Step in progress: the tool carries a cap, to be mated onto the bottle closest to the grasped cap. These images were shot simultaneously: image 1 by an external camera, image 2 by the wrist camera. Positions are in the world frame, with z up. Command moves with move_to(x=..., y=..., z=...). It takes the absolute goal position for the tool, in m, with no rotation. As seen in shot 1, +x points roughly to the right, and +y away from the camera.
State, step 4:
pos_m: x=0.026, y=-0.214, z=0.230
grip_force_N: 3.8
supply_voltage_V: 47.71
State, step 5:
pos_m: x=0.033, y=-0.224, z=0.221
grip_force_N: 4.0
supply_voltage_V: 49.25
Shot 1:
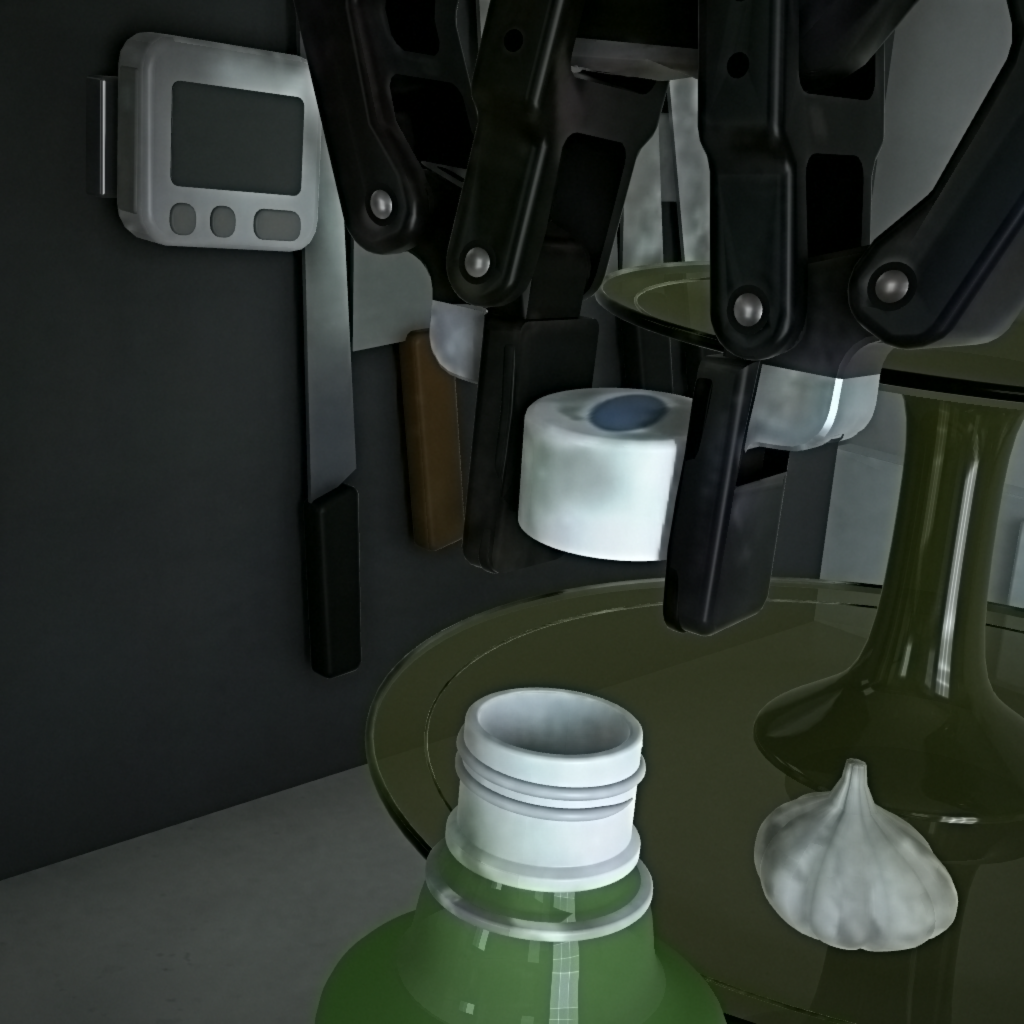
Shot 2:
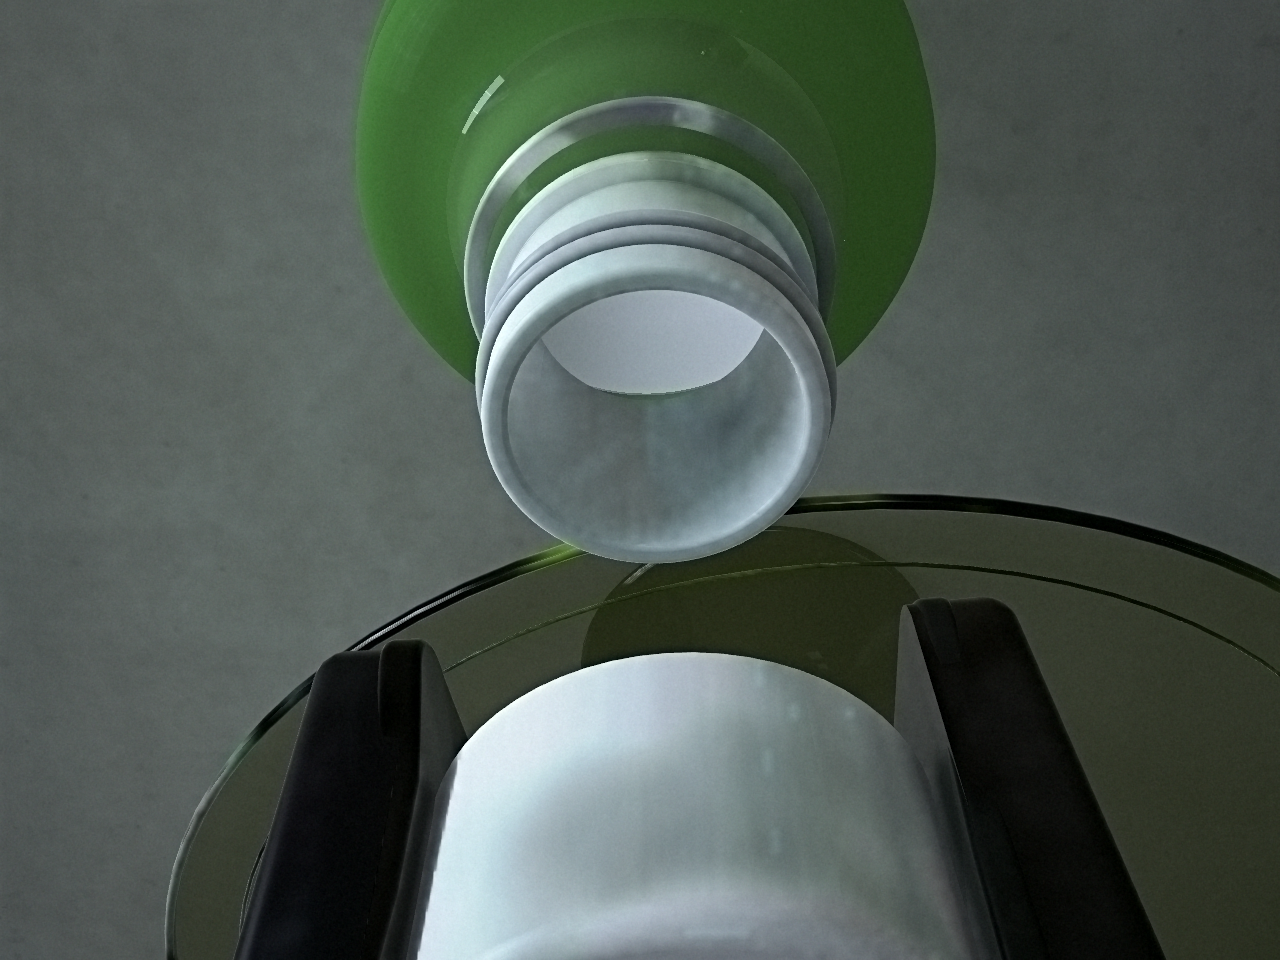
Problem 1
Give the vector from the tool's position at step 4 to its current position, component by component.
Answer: x=0.007, y=-0.010, z=-0.009
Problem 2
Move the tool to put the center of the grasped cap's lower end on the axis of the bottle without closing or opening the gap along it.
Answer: move_to(x=0.027, y=-0.235, z=0.221)
